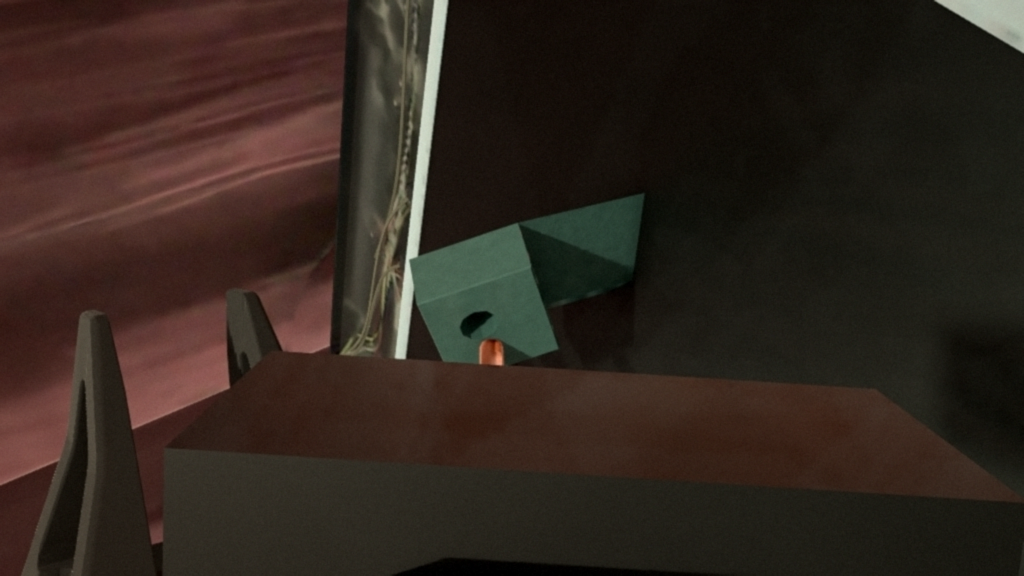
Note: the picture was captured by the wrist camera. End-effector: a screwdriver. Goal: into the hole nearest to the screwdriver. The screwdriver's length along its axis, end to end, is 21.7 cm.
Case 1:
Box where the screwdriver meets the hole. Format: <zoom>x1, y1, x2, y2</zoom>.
<zoom>430, 310, 550, 430</zoom>
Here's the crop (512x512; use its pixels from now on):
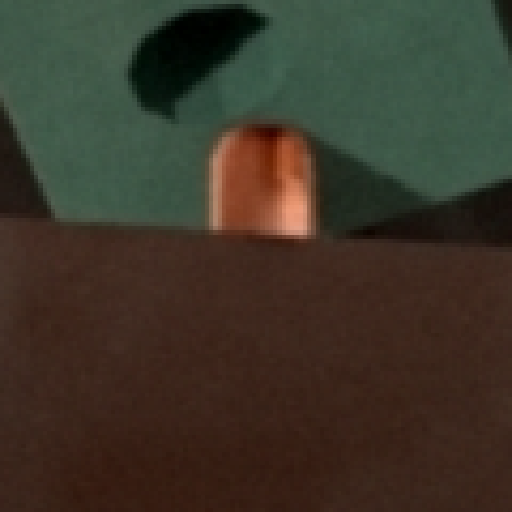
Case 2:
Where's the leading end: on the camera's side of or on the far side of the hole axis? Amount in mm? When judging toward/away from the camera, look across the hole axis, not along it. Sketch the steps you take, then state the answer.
Leading end at [262, 159], hole at [209, 64]
Gap along the axis ≈ 0.6 mm
Pushed straight in, it lands at [260, 152]
Its miss has a component of 97.7 px away from the camera
Scale that way ≈ 12.12 px/mm
Offset = 97.7 / 12.12 = 8.1 mm
=> Far side, 8.1 mm
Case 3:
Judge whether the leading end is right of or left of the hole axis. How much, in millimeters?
Right, 1.7 mm
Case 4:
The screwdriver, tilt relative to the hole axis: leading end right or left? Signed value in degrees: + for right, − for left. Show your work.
Leading end at [262, 159]
10 mm back along its center line: [259, 274]
If it were straight, that would be at [290, 275]
The difference has a component of 29.9 px left
At about 17.12 px/mm, that's 29.9 / 17.12 = 1.7 mm
Its rear end leans asin(1.7 / 10) = 10° that way, so its leading end points right
=> 10
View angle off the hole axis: 43 degrees
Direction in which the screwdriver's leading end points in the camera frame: [0.00, -0.63, 0.78]
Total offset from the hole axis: 8.2 mm
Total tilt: 11 degrees
